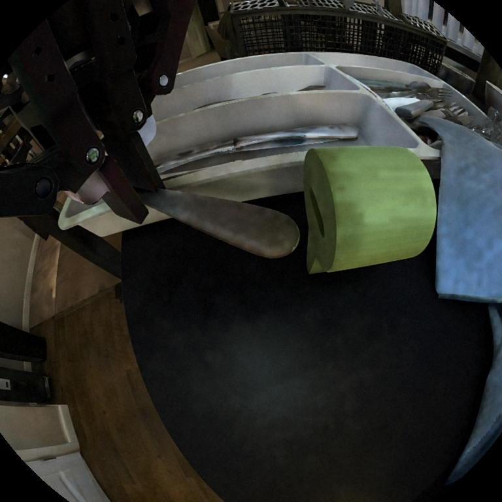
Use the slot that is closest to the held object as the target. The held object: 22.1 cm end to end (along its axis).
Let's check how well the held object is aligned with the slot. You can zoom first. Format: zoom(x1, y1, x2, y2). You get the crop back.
zoom(150, 150, 360, 360)
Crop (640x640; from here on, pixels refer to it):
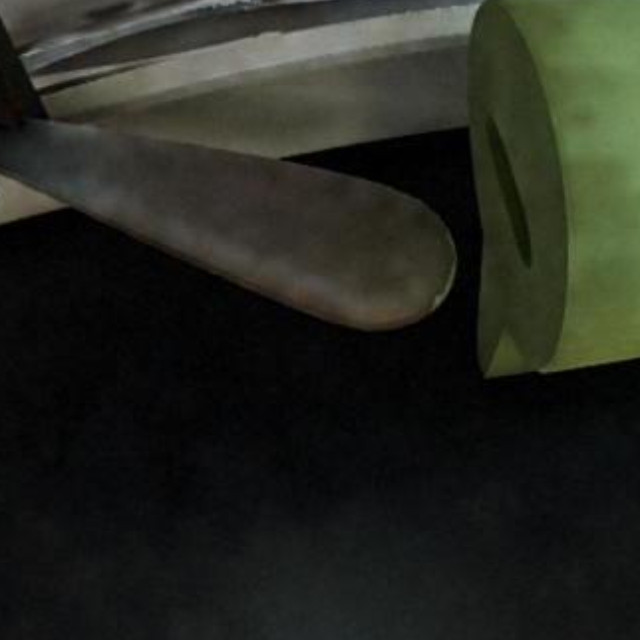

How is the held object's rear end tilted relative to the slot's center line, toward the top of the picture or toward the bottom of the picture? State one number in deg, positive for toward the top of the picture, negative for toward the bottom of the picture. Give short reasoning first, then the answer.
Leading end at (452, 281)
50 mm back along its center line: (111, 171)
If it were straight, that would be at (78, 333)
The difference has a component of 157.1 px toward the top of the picture
At about 7.15 px/mm, that's 157.1 / 7.15 = 22.0 mm
Its rear end leans asin(22.0 / 50) = 26° that way, so its leading end points toward the bottom of the picture
So: +26

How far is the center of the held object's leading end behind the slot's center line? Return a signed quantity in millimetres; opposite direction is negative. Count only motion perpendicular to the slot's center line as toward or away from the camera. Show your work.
Leading end at (452, 281), slot at (507, 185)
Gap along the axis ≈ 8.2 mm
Pushed straight in, it lands at (516, 272)
Its miss has a component of 3.4 px away from the viewer
Scale that way ≈ 1.76 px/mm
Offset = 3.4 / 1.76 = 1.9 mm
So: +1.9

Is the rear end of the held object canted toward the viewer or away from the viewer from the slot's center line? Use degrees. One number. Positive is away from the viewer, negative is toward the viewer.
+9

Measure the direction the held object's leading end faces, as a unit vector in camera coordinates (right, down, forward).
[0.93, 0.32, -0.19]
